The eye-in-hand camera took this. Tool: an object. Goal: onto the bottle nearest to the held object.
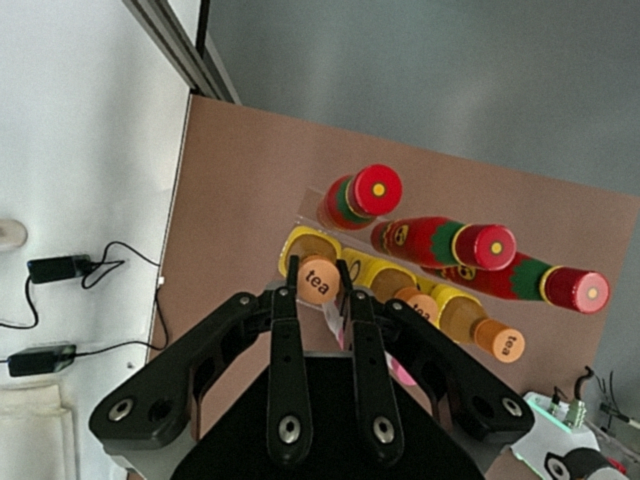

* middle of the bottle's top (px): (314, 269)
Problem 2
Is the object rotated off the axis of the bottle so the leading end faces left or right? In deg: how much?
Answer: right, 1°
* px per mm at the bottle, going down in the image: 1.3
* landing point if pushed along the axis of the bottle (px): (316, 274)
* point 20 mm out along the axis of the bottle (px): (316, 275)
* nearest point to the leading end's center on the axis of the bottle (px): (314, 269)
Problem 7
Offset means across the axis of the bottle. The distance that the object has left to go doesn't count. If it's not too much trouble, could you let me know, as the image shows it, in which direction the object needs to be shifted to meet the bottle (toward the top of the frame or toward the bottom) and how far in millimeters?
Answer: Toward the top of the frame, 4.1 mm
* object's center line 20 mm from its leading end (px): (318, 281)
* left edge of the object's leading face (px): (296, 275)
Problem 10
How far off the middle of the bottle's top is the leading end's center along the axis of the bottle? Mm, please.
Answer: Unclear from nearly end-on: probably 0 to 8 mm. A look from the side would help.
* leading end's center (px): (316, 275)
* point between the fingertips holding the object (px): (316, 268)
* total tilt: 1°
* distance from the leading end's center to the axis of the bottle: 4.3 mm
